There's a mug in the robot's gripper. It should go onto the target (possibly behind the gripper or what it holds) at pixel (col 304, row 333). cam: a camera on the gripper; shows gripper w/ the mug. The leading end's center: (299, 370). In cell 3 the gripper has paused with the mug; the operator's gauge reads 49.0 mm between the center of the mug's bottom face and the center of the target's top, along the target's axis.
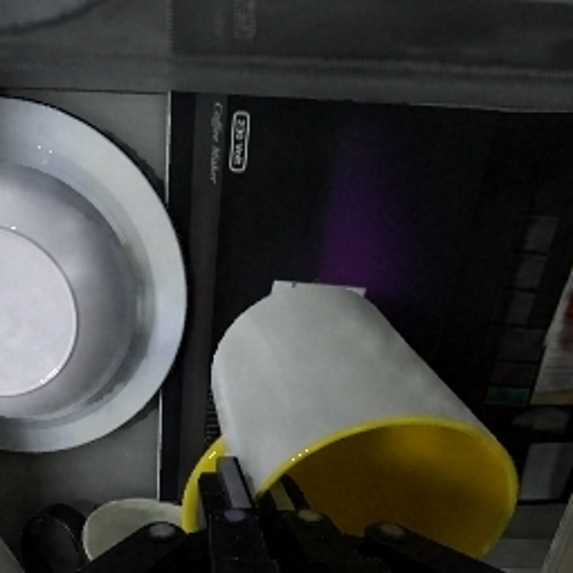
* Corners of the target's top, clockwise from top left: (167, 89), (500, 108), (399, 502), (156, 503)
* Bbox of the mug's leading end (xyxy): [211, 283, 389, 440]
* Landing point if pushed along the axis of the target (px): (273, 342)
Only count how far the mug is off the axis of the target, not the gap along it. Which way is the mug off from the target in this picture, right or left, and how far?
Left, 16.5 mm
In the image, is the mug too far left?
Yes
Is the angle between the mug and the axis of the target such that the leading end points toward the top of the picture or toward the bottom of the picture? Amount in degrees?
Up, 12 degrees
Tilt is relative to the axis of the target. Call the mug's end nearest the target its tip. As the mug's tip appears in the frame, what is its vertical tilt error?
Tip tilted up
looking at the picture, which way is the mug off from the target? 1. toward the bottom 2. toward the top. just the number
1
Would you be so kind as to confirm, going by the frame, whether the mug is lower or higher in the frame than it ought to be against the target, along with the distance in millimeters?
Lower, 4.8 mm
